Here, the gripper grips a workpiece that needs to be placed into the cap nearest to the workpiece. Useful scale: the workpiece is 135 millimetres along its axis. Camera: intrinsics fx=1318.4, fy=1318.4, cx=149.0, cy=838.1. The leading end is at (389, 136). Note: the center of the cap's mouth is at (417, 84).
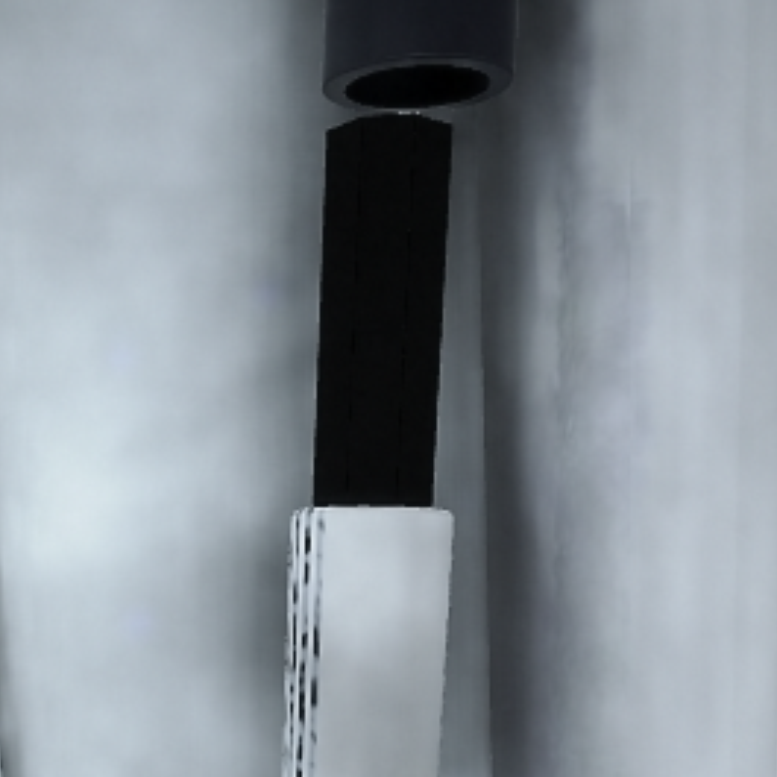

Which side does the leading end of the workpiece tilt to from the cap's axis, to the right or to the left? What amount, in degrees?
Right, 1°
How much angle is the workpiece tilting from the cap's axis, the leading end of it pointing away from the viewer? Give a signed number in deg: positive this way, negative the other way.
4
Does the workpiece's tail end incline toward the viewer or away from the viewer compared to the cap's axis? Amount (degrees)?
Toward, 4°
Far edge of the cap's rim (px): (415, 104)
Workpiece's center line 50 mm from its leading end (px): (366, 618)
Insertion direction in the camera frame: [-0.01, -0.97, -0.25]
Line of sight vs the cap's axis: 75°
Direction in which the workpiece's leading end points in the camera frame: [0.02, -0.98, -0.18]
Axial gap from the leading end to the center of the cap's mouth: 6 mm
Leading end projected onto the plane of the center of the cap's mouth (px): (391, 78)
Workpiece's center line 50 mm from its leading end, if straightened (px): (372, 617)
